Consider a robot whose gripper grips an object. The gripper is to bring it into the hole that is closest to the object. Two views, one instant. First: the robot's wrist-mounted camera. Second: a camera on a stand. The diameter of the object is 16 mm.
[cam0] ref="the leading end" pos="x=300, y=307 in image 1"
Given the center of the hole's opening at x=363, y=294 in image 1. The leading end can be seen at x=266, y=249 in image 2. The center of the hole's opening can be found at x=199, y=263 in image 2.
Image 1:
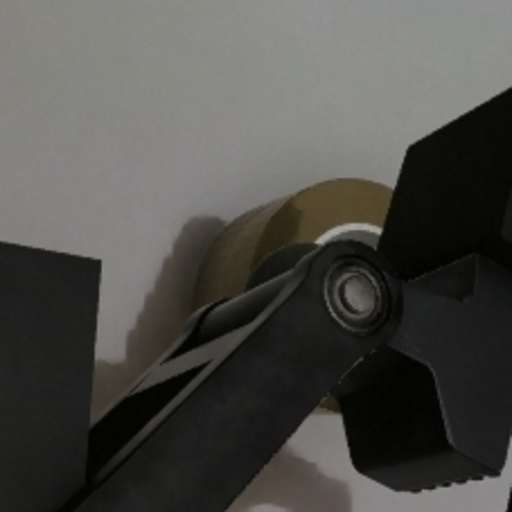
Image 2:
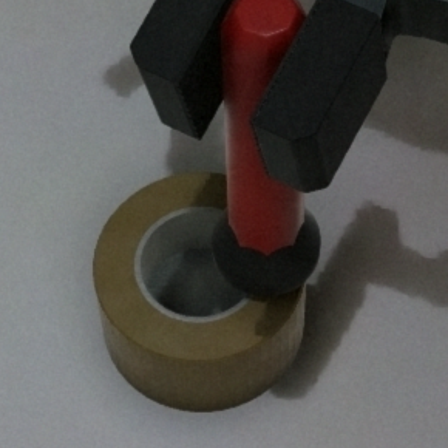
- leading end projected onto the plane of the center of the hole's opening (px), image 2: x=266, y=254
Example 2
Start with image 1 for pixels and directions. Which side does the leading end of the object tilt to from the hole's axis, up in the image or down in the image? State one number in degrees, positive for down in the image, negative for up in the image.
-1
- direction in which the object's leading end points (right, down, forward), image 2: [0.07, 0.41, 0.91]
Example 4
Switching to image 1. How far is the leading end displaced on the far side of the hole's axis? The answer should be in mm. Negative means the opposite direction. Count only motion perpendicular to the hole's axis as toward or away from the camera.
-10
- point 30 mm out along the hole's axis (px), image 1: x=494, y=269
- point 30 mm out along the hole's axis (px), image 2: x=191, y=162
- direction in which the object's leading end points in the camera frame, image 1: [-0.60, 0.11, 0.79]
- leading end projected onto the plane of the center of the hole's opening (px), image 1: x=295, y=308
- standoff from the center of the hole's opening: 2 mm
